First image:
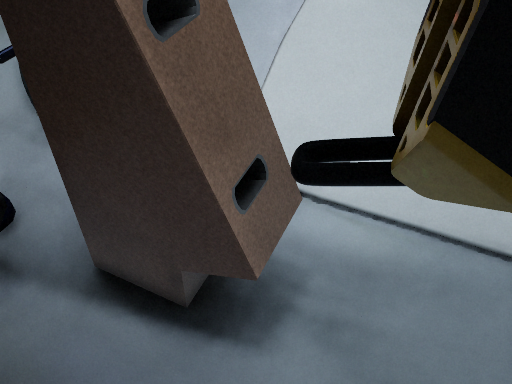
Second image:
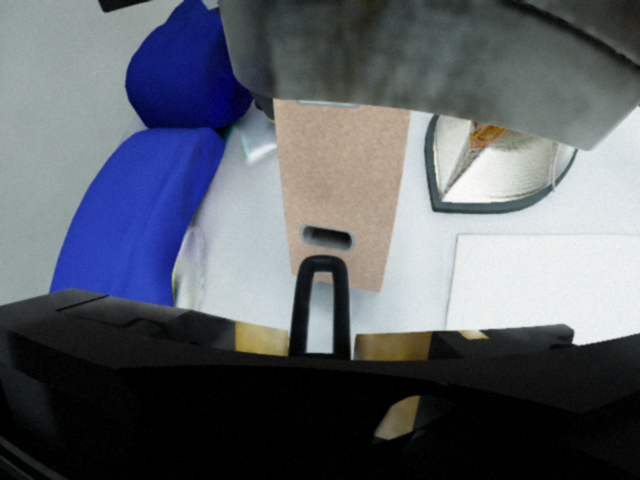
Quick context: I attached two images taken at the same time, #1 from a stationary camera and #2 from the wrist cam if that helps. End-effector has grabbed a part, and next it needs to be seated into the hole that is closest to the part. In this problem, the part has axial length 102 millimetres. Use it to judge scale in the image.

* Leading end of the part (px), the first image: (291, 163)
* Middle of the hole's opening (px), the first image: (251, 183)
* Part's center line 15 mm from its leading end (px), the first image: (335, 162)
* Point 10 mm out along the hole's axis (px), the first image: (274, 183)
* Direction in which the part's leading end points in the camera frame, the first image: [-0.96, 0.01, 0.29]
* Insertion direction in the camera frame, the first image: [-0.84, -0.01, 0.55]
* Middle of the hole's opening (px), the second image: (327, 238)
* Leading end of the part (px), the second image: (323, 257)
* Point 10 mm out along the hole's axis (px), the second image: (320, 253)
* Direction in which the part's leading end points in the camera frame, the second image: [0.04, -0.79, 0.61]
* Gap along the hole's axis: 17.5 mm
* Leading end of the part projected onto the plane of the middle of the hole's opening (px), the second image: (334, 228)
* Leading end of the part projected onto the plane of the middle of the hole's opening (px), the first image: (249, 164)
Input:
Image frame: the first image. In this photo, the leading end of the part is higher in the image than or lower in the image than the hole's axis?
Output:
Higher
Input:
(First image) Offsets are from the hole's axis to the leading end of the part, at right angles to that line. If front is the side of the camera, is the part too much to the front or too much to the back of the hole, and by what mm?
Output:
Too much to the front, 1.0 mm.
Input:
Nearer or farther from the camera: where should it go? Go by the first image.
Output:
farther
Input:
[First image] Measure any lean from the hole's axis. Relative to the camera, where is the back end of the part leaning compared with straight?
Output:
Away from the camera
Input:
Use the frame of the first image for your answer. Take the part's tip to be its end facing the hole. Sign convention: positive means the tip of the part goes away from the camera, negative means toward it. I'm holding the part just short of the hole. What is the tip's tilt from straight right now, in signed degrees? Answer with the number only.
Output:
-16
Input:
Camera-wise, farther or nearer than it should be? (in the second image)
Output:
Nearer
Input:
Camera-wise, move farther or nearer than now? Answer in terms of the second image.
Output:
Farther
